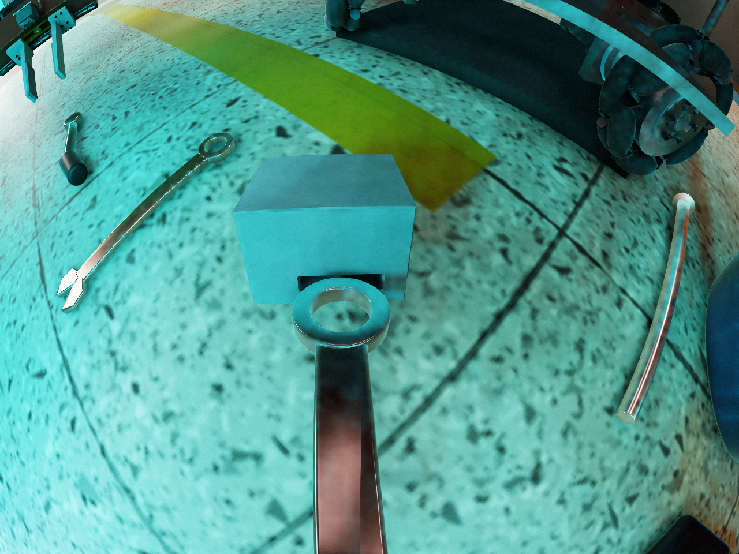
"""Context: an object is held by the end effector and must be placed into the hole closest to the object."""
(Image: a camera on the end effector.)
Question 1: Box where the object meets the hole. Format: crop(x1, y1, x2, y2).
crop(80, 144, 490, 554)
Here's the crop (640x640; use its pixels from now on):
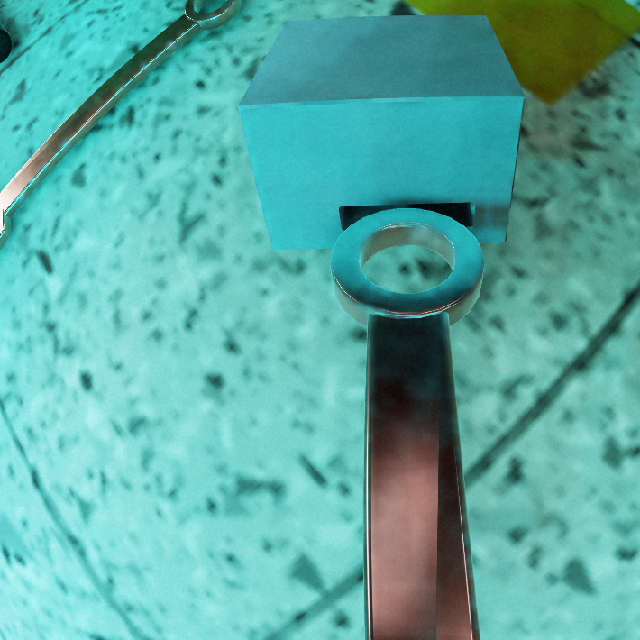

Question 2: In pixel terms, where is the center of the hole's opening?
(407, 216)

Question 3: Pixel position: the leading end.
(406, 218)

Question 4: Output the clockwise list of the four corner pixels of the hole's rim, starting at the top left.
(338, 206), (475, 202), (473, 226), (341, 230)

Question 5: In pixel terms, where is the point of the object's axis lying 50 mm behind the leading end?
(410, 413)

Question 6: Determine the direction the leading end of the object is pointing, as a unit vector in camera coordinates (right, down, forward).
[-0.08, -0.63, 0.77]

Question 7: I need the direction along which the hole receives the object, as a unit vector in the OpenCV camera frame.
[-0.09, -0.64, 0.77]

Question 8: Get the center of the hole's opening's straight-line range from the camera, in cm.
12.2 cm

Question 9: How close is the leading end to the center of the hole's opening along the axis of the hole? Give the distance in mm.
3 mm

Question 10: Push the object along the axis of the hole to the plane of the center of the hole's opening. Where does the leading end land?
(406, 210)

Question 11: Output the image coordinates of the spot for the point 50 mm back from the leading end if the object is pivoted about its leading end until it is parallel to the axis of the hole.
(415, 413)

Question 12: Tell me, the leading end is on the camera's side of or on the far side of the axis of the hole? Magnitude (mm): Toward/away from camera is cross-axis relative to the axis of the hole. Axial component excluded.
camera's side, 2 mm

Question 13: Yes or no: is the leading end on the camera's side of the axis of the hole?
yes

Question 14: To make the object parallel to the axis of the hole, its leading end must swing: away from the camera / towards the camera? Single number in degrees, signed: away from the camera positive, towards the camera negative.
0

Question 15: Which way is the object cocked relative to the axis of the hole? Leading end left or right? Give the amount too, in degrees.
right, 1°

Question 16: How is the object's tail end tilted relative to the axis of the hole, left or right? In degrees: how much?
left, 1°

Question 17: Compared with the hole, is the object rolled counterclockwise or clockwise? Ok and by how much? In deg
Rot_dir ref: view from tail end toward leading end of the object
clockwise, 2°
